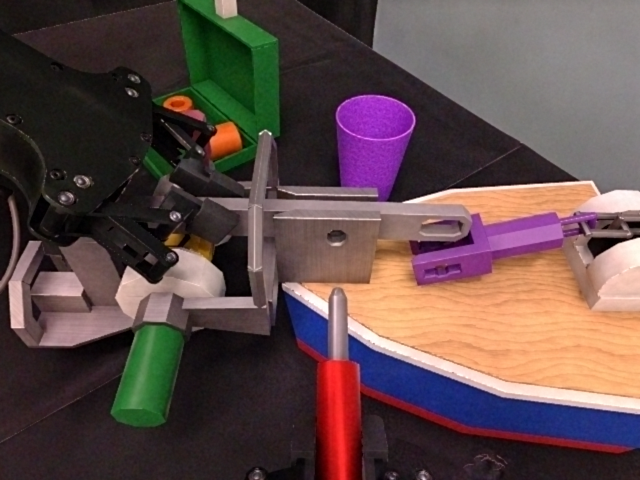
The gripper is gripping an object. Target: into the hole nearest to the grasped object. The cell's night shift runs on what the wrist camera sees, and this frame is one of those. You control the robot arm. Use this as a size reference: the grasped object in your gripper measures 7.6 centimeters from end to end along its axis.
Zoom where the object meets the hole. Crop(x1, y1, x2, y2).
crop(240, 140, 450, 350)
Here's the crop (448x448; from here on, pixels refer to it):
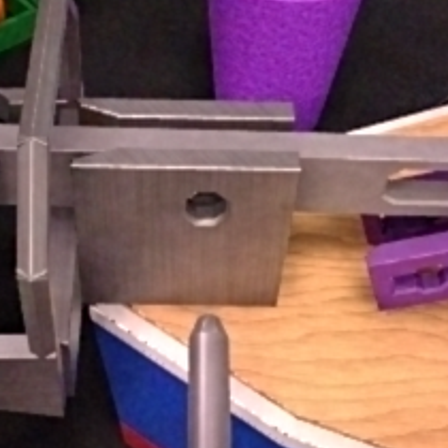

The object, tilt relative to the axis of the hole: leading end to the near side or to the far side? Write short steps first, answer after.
If it were straight, the object would be seen about 55° from end-on
It's seen about 64° from end-on
Its rear end leans 64 - 55 = 9° to the far side, so its leading end points to the near side
=> near side

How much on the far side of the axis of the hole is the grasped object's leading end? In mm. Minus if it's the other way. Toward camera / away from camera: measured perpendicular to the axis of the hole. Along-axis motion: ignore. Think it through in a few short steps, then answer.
Leading end at [208, 317], hole at [206, 208]
Gap along the axis ≈ 32.1 mm
Pushed straight in, it lands at [206, 199]
Its miss has a component of 8.9 px to the near side
Scale that way ≈ 2.94 px/mm
Offset = 8.9 / 2.94 = 3.0 mm
=> -3.0

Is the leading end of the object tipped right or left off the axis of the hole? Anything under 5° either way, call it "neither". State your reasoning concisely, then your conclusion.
Leading end at [208, 317]
20 mm back along its center line: [208, 412]
If it were straight, that would be at [210, 405]
The difference has a component of 1.4 px left
At about 5.27 px/mm, that's 1.4 / 5.27 = 0.3 mm
Its rear end leans asin(0.3 / 20) = 1° that way, so its leading end points right
=> neither

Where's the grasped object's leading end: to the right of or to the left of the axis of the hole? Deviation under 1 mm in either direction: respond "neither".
neither

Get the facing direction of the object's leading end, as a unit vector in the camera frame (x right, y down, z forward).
[0.02, -0.85, 0.53]
